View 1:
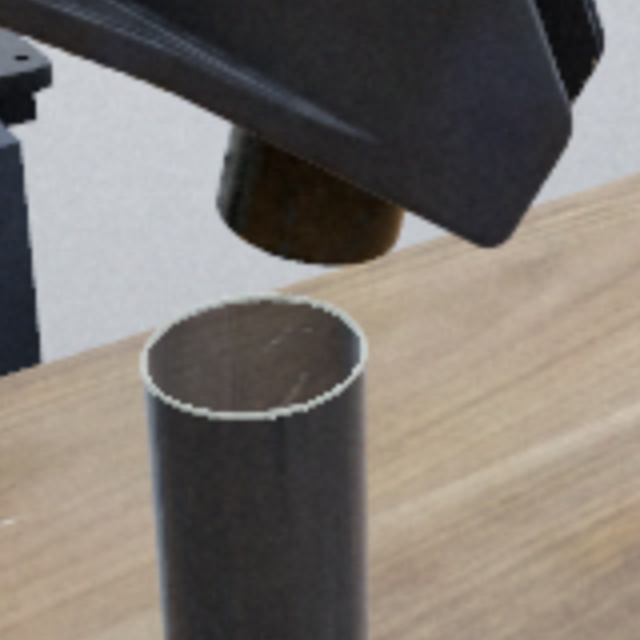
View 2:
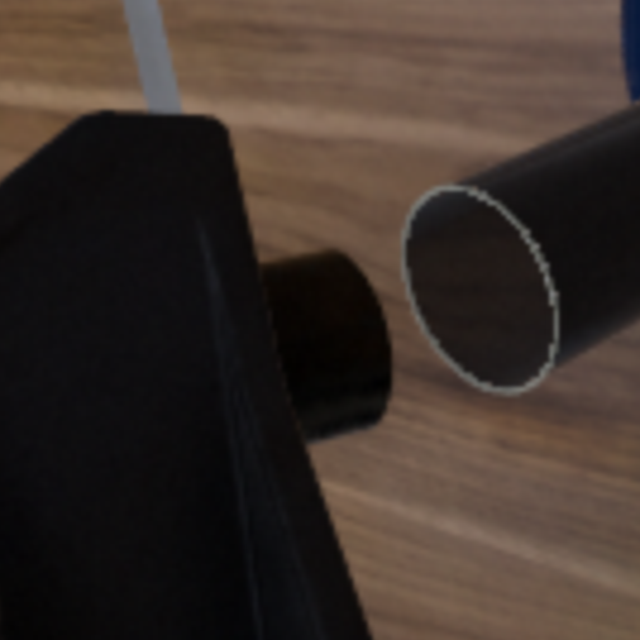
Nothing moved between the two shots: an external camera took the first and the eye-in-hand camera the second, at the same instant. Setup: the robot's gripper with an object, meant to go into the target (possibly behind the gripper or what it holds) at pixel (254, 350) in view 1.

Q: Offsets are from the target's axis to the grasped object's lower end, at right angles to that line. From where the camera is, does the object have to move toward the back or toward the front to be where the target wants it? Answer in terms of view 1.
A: front
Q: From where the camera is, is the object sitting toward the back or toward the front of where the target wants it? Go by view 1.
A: back
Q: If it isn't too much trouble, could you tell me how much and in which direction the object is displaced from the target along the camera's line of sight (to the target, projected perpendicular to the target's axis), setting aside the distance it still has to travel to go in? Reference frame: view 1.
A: 4.4 mm away from the camera
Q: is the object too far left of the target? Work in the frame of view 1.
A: no
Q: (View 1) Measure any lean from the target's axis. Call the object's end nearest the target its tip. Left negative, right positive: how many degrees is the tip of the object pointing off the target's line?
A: -13°
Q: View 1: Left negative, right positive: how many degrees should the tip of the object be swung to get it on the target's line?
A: 13°
